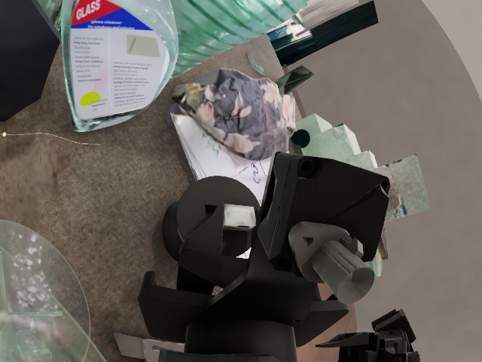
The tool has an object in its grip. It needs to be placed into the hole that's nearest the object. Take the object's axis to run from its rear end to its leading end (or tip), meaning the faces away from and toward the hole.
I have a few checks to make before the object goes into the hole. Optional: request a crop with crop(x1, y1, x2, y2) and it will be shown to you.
crop(190, 180, 290, 280)
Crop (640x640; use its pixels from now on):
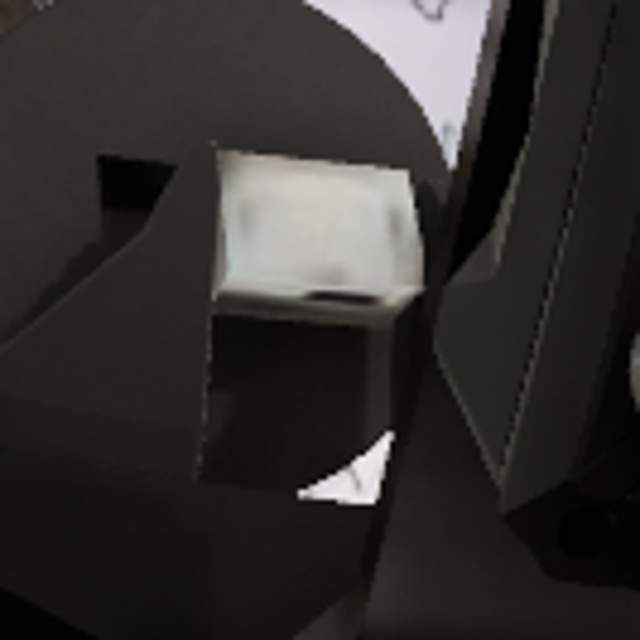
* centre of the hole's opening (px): (196, 226)
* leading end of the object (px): (295, 265)
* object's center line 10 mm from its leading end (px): (311, 239)
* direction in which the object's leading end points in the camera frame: [-0.22, 0.48, 0.85]
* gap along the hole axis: 7.3 mm
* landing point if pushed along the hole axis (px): (284, 278)
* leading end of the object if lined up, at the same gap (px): (204, 211)

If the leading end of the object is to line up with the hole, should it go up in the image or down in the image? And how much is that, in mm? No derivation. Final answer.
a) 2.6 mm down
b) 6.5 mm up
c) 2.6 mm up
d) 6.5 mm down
b

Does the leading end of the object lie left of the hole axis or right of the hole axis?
right

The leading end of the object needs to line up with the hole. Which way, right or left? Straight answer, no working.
left
